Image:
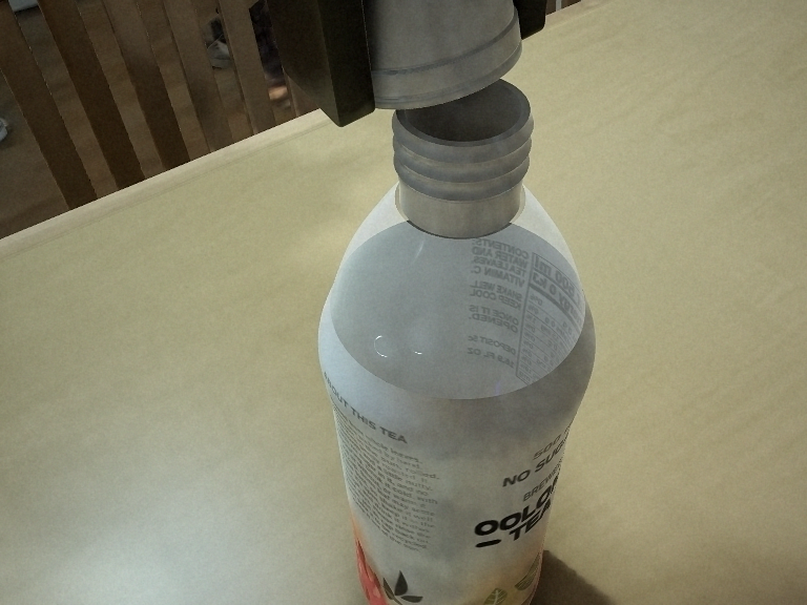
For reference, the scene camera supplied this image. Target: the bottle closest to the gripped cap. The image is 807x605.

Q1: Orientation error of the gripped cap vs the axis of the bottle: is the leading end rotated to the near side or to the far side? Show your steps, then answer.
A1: If it were straight, the gripped cap would be seen about 61° from end-on
It's seen about 67° from end-on
Its back end leans 67 - 61 = 6° to the far side, so its leading end points to the near side
Answer: Near side
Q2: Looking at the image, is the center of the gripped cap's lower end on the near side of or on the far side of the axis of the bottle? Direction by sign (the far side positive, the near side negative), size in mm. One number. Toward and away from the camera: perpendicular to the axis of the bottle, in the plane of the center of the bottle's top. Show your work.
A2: Leading end at (431, 65), bottle at (462, 107)
Gap along the axis ≈ 7.7 mm
Pushed straight on, it lands at (431, 103)
Its miss has a component of 4.2 px to the far side
Scale that way ≈ 2.95 px/mm
Offset = 4.2 / 2.95 = 1.4 mm
Answer: 1.4
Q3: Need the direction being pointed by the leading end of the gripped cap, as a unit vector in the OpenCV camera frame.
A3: [0.22, 0.74, 0.63]
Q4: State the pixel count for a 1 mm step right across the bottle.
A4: 5.4
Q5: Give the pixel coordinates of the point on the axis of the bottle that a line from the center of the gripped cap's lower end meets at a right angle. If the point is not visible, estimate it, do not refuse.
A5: (463, 69)
